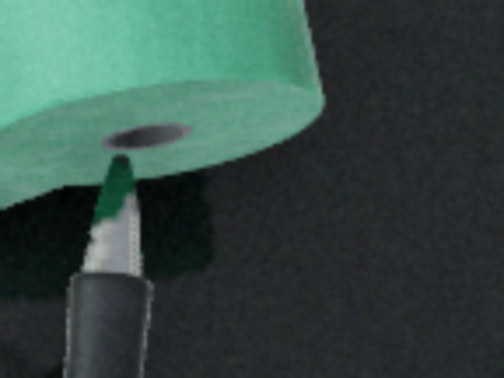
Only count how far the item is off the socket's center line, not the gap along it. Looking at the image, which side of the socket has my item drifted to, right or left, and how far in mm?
Left, 4.1 mm

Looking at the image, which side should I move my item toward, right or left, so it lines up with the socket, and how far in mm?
Right, 4.1 mm

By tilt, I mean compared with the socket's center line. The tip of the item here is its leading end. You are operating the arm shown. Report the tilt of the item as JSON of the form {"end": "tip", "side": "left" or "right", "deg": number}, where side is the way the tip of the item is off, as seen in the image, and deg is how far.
{"end": "tip", "side": "right", "deg": 13.1}
